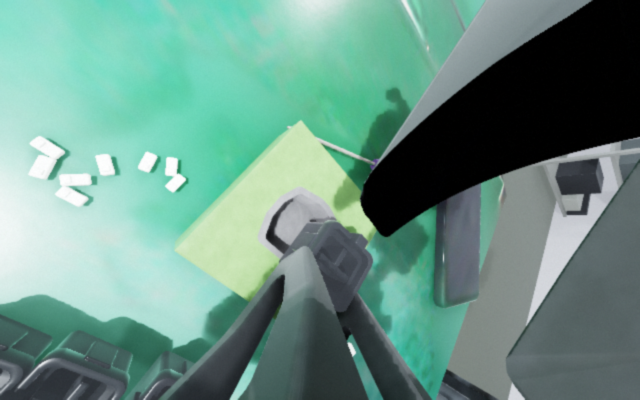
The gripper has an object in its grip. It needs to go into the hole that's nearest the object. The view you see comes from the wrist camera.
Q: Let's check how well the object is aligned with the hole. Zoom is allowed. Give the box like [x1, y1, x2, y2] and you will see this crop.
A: [110, 90, 360, 340]
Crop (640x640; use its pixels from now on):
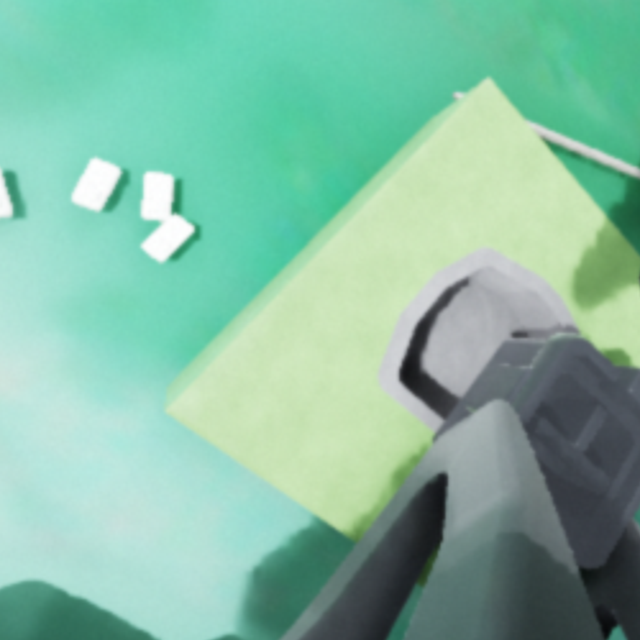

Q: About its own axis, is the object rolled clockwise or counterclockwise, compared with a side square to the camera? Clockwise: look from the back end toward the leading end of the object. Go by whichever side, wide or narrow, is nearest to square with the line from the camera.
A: clockwise

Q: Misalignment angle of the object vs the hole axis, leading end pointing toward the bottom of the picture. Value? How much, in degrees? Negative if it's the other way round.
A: 0

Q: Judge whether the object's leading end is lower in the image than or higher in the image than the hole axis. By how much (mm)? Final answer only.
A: 10.8 mm lower

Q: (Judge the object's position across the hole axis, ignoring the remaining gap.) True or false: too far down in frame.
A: True

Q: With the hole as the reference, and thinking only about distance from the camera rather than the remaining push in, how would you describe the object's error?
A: Further from the camera than the target

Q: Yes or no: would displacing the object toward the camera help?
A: Yes

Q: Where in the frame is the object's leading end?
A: x=516, y=429

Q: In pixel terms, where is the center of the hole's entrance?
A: x=495, y=365

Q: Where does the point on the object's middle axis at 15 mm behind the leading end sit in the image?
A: x=559, y=443

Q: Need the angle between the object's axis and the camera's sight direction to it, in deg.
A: 31

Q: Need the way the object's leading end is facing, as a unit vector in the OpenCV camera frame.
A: [-0.52, 0.05, 0.85]

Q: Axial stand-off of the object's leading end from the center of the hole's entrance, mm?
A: 2.3 mm

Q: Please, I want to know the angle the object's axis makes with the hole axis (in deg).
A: 0
